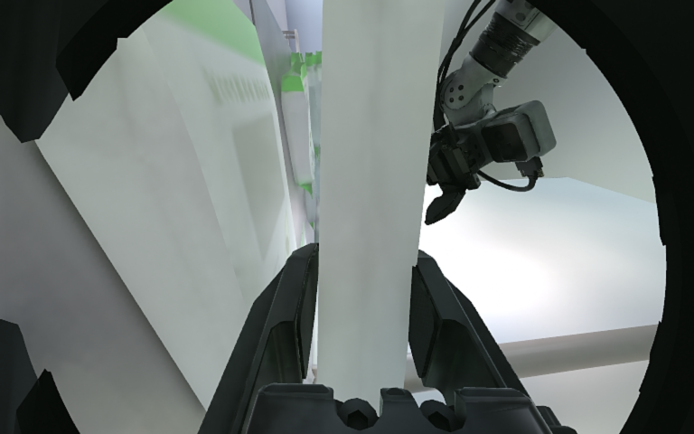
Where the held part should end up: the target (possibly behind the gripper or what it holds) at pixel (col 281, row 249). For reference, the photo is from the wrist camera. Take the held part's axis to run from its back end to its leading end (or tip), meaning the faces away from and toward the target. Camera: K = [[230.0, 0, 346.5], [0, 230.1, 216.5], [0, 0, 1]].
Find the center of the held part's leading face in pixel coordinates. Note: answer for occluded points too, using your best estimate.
(329, 228)

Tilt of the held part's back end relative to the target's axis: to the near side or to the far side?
near side

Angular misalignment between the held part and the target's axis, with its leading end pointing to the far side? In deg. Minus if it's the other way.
4

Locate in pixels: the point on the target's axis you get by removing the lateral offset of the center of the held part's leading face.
(330, 245)

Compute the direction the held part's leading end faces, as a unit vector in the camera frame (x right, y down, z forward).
[-1.00, -0.04, -0.02]

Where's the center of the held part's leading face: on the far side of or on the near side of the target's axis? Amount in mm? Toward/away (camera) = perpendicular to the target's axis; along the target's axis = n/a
Can't tell exactly from this view: somewhere between 25 mm to the near side and 10 mm to the near side. I'd look again from closer, or from another side.

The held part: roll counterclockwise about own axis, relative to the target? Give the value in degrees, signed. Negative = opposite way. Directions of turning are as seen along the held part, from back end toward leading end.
-16

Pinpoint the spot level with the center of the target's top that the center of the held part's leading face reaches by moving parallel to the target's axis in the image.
(276, 232)

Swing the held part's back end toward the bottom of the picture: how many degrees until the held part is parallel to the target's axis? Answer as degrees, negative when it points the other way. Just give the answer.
-6

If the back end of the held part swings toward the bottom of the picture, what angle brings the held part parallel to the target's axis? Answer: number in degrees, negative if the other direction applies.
-6

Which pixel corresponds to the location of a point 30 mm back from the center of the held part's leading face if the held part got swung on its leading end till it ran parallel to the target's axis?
(377, 224)

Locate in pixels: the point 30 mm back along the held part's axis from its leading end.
(377, 229)

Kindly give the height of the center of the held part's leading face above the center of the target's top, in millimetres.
32 mm
